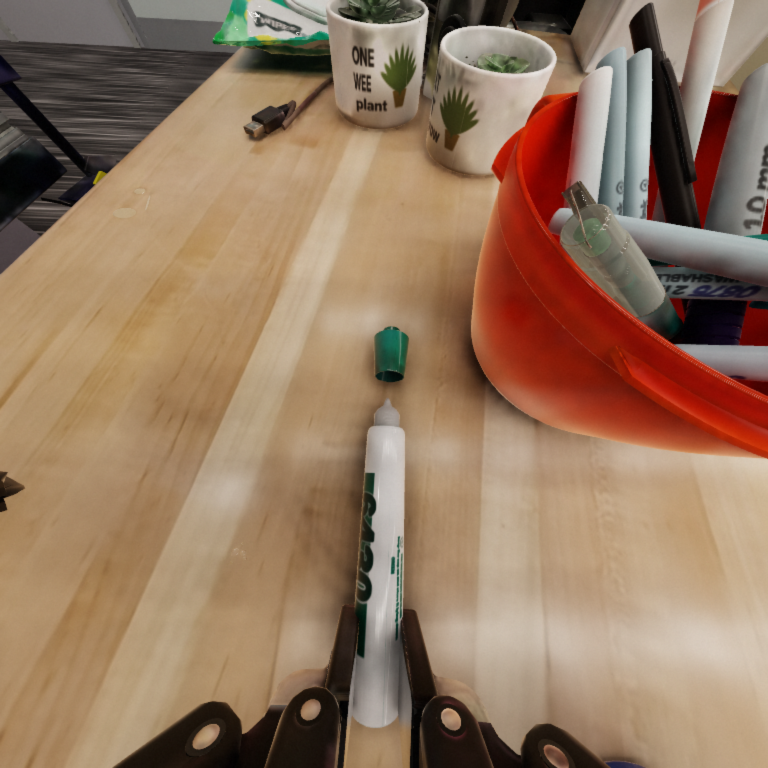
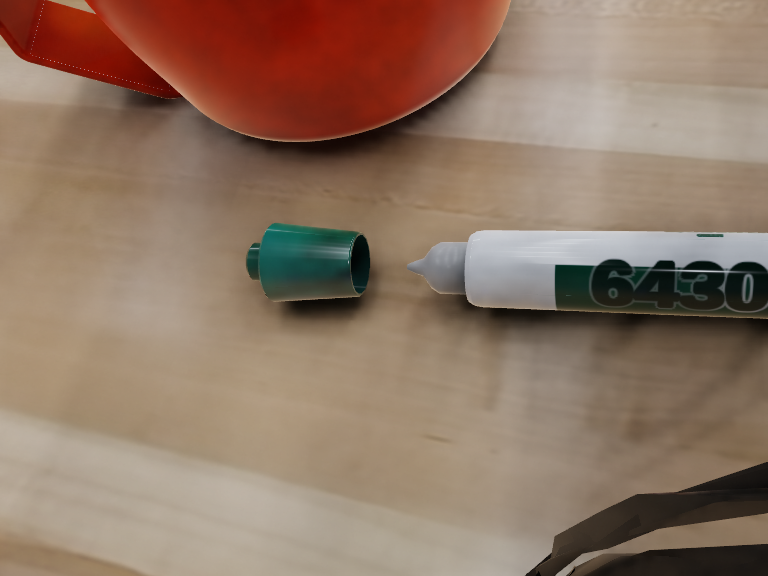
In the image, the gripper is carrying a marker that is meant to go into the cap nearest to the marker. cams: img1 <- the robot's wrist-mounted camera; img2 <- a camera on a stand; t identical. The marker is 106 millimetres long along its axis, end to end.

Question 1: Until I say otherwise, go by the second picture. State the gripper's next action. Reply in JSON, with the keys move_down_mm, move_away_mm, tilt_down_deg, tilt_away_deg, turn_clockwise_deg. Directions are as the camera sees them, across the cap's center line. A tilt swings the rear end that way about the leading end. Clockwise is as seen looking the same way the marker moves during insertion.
{"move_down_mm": -0.4, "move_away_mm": 0.3, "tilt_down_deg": 0, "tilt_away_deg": 0, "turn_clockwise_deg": 0}
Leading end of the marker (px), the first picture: (387, 398)
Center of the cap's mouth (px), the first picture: (389, 376)
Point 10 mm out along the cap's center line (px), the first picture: (388, 395)
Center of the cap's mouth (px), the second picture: (360, 264)
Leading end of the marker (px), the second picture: (407, 266)
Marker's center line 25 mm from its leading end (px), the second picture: (515, 269)
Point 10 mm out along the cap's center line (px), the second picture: (401, 265)
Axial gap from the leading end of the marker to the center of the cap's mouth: 12 mm
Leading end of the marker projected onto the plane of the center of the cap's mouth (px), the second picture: (360, 265)
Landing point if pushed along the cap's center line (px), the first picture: (388, 376)
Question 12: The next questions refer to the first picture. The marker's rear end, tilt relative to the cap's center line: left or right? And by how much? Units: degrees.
0°
